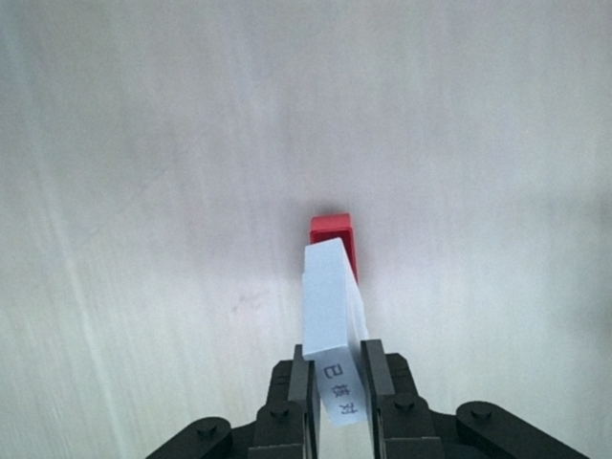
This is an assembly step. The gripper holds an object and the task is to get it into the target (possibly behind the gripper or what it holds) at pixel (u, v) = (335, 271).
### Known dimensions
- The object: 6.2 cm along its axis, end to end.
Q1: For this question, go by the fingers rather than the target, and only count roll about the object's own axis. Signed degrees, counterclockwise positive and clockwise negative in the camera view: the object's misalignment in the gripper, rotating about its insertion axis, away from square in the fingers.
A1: 12.9°

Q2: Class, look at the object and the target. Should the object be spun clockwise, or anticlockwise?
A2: clockwise

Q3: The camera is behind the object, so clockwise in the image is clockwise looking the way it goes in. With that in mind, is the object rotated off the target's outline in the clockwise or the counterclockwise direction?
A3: It's rotated off in the counterclockwise direction.

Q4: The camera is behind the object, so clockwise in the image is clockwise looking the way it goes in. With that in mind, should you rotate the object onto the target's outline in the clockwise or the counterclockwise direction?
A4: Rotate it in the clockwise direction.

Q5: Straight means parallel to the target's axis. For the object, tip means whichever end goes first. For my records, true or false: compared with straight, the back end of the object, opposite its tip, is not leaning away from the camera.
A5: False
